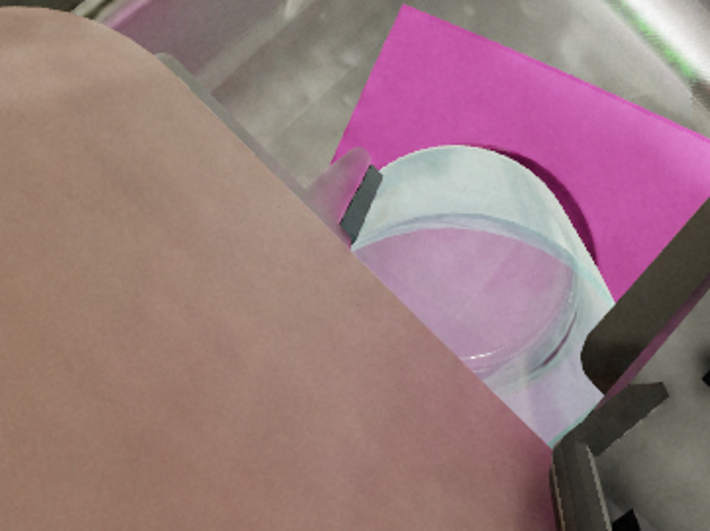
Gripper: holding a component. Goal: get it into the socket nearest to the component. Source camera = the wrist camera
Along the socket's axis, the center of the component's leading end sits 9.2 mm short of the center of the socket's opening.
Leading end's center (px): [454, 260]
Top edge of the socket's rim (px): [466, 142]
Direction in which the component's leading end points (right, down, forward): [-0.05, -0.38, 0.93]
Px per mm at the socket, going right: 4.4
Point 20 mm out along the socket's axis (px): [447, 277]
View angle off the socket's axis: 11.5°
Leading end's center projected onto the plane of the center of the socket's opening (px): [463, 259]
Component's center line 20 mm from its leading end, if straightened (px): [433, 263]
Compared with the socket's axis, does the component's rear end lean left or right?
Right
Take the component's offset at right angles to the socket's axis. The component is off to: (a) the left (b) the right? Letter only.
a
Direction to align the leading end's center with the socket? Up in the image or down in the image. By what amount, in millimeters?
3.2 mm down
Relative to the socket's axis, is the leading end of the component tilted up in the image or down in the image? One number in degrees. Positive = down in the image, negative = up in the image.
-16.1
